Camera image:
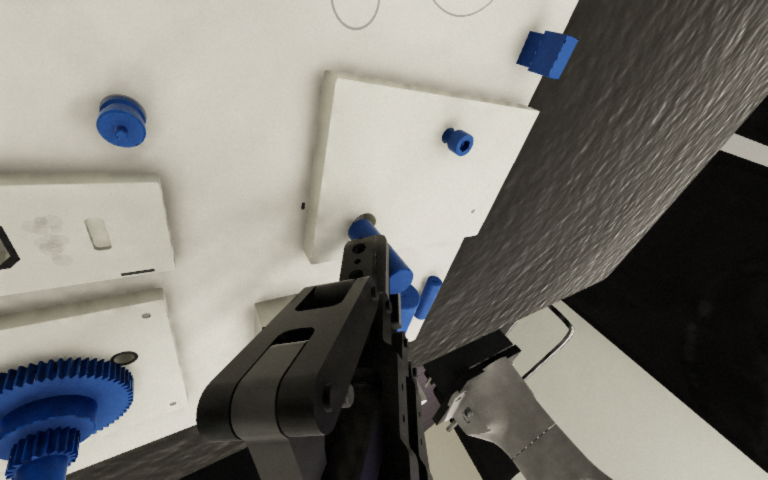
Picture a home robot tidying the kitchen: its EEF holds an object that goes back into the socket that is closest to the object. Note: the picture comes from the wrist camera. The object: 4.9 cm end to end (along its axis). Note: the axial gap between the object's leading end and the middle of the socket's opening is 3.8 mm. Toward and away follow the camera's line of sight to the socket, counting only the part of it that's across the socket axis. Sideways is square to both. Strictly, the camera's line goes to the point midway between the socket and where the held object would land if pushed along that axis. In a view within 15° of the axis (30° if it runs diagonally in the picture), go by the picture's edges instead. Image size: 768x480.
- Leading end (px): [360, 230]
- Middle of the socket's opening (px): [363, 225]
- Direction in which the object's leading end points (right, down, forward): [-0.45, -0.54, 0.72]
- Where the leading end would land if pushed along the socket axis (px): [357, 226]
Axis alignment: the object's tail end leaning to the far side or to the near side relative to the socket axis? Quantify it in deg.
7° to the near side
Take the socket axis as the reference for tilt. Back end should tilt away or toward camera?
away
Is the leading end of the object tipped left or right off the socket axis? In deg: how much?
0°
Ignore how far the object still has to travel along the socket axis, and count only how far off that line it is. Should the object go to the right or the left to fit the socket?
It should go to the right.
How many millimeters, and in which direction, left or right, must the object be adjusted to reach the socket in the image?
3 mm, right
